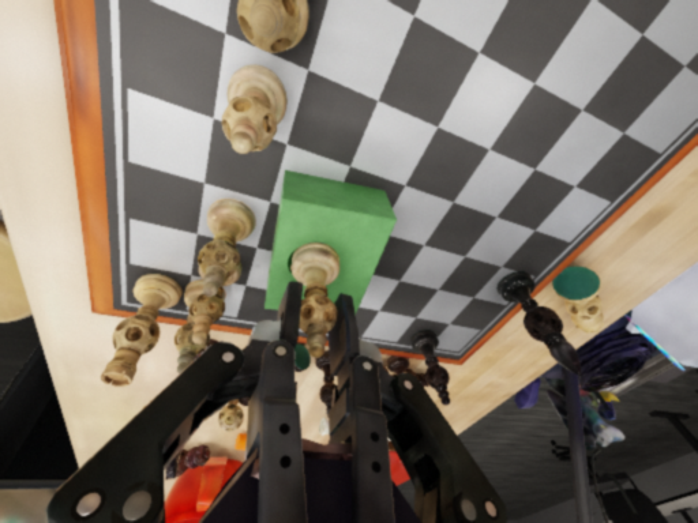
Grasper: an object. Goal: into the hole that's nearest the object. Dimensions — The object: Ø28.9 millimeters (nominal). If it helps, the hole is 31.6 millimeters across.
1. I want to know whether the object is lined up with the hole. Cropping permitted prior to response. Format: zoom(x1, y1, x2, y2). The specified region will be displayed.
zoom(210, 210, 410, 410)
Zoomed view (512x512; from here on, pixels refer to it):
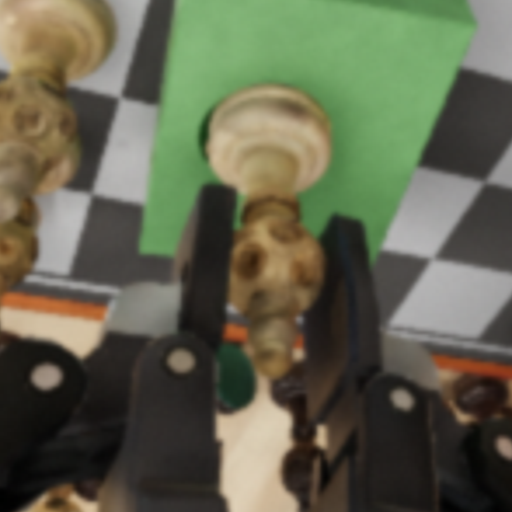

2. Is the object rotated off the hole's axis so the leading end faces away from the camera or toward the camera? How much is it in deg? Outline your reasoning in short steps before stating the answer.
If it were straight, the object would be seen about 40° from end-on
It's seen about 40° from end-on
Its rear end leans 40 - 40 = 0°
So: 0°

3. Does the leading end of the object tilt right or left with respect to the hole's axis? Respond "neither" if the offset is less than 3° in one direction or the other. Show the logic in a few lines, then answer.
Leading end at (270, 128)
50 mm back along its center line: (275, 295)
If it were straight, that would be at (280, 295)
The difference has a component of 5.4 px left
At about 5.25 px/mm, that's 5.4 / 5.25 = 1.0 mm
Its rear end leans asin(1.0 / 50) = 1° that way, so its leading end points right
So: neither

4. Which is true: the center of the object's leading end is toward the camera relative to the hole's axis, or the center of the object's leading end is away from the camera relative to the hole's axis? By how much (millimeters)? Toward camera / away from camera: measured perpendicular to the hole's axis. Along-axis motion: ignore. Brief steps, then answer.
Leading end at (270, 128), hole at (264, 139)
Gap along the axis ≈ 0.3 mm
Pushed straight in, it lands at (270, 127)
Its miss has a component of 11.3 px toward the camera
Scale that way ≈ 3.17 px/mm
Offset = 11.3 / 3.17 = 3.6 mm
So: 3.6 mm toward

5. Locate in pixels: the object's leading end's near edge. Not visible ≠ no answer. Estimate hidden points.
(268, 79)

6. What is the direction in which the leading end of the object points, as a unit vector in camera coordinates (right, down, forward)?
[-0.10, -0.64, 0.76]

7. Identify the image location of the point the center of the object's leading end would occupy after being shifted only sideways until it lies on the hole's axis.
(264, 140)

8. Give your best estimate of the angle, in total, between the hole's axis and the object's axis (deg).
1
